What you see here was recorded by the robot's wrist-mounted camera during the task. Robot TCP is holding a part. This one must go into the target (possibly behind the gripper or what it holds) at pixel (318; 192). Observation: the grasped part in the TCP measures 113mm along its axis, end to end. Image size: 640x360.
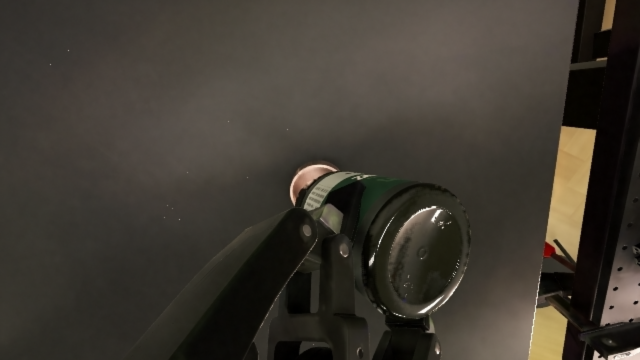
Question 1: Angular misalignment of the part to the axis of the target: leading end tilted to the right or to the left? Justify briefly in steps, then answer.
Leading end at [321, 205]
50 mm back along its center line: [352, 219]
If it were straight, that would be at [324, 236]
The difference has a component of 29.6 px to the right
At about 1.49 px/mm, that's 29.6 / 1.49 = 19.9 mm
Its back end leans asin(19.9 / 50) = 23° that way, so its leading end points to the left
Final answer: Left
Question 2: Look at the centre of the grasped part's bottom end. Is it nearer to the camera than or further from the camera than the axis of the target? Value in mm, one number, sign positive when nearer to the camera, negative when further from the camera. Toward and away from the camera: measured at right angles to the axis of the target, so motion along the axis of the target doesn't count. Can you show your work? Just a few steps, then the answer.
Leading end at [321, 205], target at [318, 192]
Gap along the axis ≈ 18.6 mm
Pushed straight in, it lands at [320, 197]
Its miss has a component of 4.8 px further from the camera
Scale that way ≈ 1.0 px/mm
Offset = 4.8 / 1.0 = 4.8 mm
Final answer: -4.8
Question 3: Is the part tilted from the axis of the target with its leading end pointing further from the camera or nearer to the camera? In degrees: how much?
Further, 10°
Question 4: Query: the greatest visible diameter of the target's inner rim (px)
53 px
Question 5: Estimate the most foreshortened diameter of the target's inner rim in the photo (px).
48 px
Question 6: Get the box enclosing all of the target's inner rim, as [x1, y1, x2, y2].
[292, 167, 344, 216]
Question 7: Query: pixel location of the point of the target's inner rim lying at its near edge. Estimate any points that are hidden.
[316, 166]
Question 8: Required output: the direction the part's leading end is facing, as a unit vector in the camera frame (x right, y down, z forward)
[-0.42, -0.10, 0.90]
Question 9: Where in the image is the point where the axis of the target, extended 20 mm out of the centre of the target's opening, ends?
[319, 201]
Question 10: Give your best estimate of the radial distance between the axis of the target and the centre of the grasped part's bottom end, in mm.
4.9 mm
